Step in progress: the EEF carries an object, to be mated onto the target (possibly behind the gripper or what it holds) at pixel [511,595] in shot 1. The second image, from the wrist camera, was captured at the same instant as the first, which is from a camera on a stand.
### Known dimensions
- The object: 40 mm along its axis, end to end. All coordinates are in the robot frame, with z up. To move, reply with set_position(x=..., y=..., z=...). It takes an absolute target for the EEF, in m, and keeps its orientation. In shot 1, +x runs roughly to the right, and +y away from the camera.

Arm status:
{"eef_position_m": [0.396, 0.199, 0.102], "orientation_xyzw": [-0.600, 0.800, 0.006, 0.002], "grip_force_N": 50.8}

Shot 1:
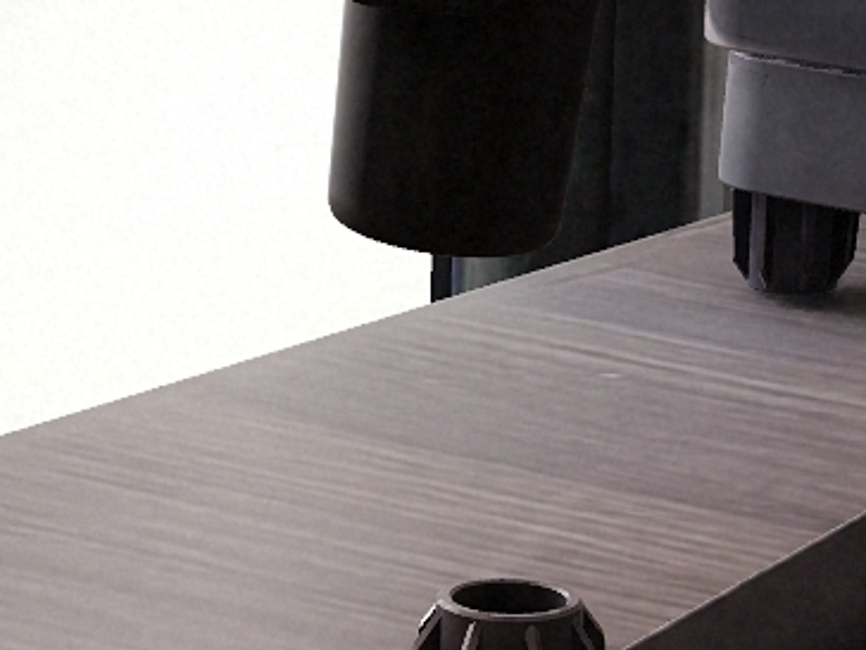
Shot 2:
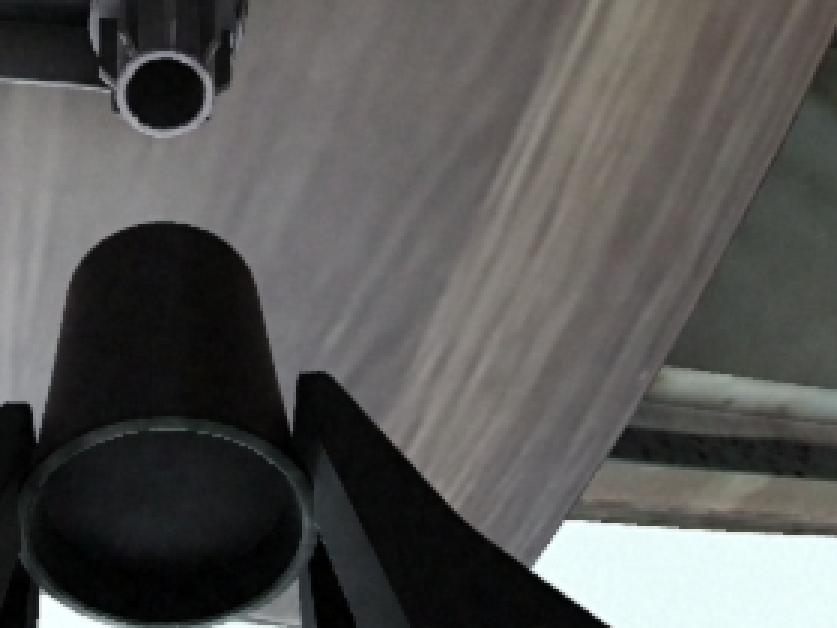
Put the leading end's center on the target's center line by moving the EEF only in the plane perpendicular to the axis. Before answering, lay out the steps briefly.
Now at [0.396, 0.199, 0.102]
Move by [0.008, -0.003, 0.000]
x: 0.396 + 0.008 = 0.404
y: 0.199 - 0.003 = 0.196
z: 0.102 + 0.000 = 0.102
Answer: set_position(x=0.404, y=0.196, z=0.102)
